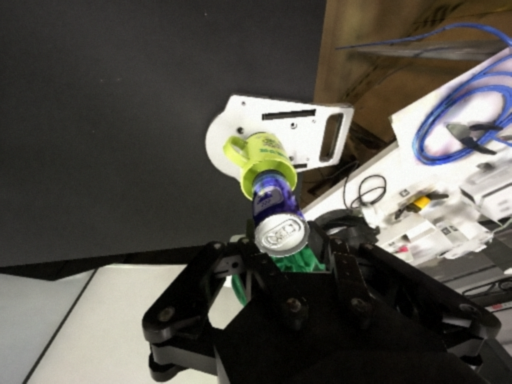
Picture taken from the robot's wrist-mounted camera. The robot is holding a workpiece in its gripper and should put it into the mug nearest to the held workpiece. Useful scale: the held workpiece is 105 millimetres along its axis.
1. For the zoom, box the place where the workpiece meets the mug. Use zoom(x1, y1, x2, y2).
zoom(190, 120, 380, 310)
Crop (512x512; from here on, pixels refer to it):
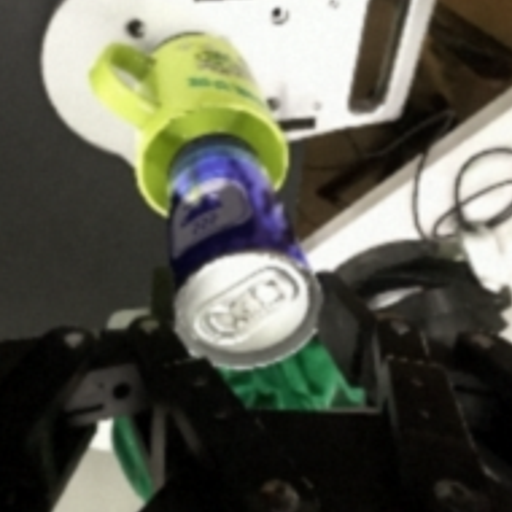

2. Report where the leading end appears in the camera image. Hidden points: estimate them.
x=215, y=178

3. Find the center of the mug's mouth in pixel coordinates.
x=212, y=171

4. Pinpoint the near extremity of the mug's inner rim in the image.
x=198, y=110

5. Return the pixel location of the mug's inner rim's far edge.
x=224, y=220

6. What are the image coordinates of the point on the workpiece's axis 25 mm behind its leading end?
x=220, y=200

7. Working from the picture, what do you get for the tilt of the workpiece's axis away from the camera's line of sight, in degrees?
27

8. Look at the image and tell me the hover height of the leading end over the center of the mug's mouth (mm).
11.7

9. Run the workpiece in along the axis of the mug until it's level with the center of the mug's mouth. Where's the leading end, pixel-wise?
x=212, y=165

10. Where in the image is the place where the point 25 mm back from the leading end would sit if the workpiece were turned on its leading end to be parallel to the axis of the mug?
x=222, y=209

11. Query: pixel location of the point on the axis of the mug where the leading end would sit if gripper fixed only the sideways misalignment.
x=215, y=184

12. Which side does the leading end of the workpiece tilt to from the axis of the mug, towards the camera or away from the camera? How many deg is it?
12 degrees away

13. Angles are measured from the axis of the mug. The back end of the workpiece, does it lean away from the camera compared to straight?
No

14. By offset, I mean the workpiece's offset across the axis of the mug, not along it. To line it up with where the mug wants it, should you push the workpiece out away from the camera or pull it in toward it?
Push out

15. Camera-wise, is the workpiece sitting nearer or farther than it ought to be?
nearer
